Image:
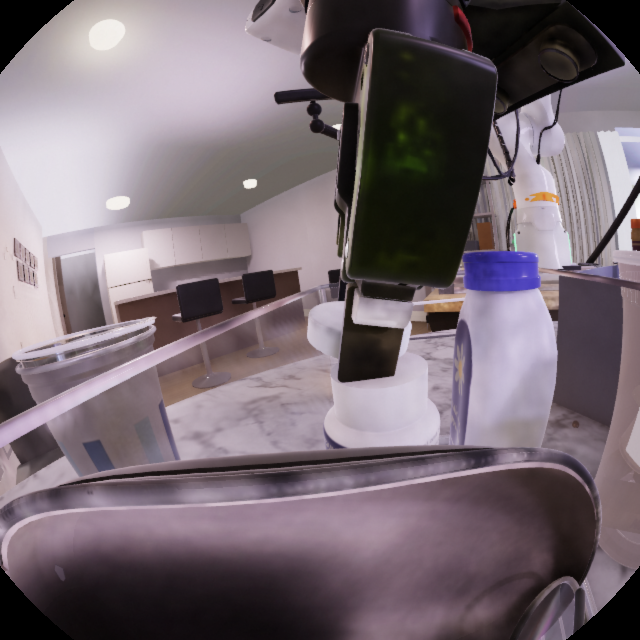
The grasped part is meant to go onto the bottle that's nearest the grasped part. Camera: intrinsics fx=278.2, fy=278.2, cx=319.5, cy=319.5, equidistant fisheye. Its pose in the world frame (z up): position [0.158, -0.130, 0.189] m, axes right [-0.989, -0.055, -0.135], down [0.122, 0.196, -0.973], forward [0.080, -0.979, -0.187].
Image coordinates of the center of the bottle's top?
(378, 366)
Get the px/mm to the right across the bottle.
2.4
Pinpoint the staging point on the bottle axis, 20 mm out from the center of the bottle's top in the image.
(374, 319)
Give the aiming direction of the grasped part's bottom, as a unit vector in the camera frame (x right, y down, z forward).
[-0.07, 0.94, 0.35]
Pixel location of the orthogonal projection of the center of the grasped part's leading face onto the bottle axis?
(377, 347)
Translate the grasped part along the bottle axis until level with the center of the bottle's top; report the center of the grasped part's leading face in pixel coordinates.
(359, 356)
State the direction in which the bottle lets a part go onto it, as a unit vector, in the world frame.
[0.00, 0.00, -1.00]
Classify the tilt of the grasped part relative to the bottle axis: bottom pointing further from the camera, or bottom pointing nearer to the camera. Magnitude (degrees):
Further, 8 degrees
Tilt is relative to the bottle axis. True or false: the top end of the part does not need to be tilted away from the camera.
False
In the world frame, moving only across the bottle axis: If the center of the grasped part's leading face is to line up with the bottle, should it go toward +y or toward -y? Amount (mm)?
+y, 17 mm
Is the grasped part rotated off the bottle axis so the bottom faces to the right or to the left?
Left
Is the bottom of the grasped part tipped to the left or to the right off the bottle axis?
Left
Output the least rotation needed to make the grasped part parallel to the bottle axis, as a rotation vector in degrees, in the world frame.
[9, 12, 0]
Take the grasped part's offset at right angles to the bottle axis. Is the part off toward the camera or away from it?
away
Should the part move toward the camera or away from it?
toward
